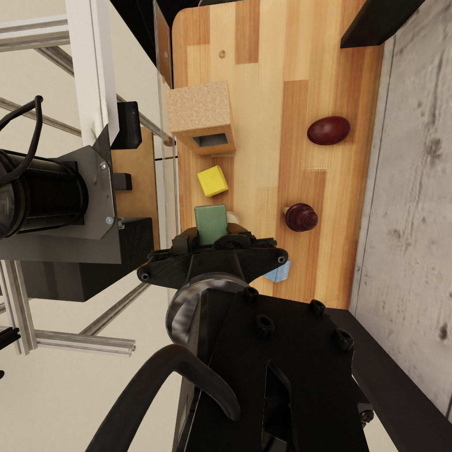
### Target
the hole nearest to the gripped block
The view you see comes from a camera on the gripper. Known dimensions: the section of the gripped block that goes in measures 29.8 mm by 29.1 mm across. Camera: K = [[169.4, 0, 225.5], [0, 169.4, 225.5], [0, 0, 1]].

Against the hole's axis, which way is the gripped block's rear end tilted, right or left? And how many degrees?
right, 0.5°
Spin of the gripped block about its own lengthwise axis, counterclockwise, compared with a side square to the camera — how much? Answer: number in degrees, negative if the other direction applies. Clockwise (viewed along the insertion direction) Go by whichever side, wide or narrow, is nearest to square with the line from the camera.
2.8
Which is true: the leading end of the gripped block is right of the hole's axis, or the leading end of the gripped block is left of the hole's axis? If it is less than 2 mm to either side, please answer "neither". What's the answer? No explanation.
left
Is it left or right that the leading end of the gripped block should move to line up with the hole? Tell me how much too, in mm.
right, 7.1 mm
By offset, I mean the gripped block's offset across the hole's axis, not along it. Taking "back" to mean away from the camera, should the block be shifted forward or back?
back
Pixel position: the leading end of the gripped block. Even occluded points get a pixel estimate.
(210, 204)
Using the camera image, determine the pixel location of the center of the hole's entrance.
(211, 140)
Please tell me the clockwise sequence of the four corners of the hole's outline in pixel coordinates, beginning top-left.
(191, 137), (224, 132), (228, 143), (200, 147)
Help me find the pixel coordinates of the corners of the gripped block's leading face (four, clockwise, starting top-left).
(193, 206), (197, 206), (224, 203), (225, 203)
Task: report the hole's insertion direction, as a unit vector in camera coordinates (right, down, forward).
[-0.08, -0.98, -0.15]
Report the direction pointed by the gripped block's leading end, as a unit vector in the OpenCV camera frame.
[-0.09, -0.99, -0.14]
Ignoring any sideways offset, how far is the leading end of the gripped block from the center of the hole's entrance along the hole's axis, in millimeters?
66.5 mm
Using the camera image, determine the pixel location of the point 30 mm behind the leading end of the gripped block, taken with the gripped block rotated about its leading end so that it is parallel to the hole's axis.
(213, 233)
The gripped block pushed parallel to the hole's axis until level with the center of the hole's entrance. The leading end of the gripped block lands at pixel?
(203, 134)
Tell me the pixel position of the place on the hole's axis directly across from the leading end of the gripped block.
(217, 204)
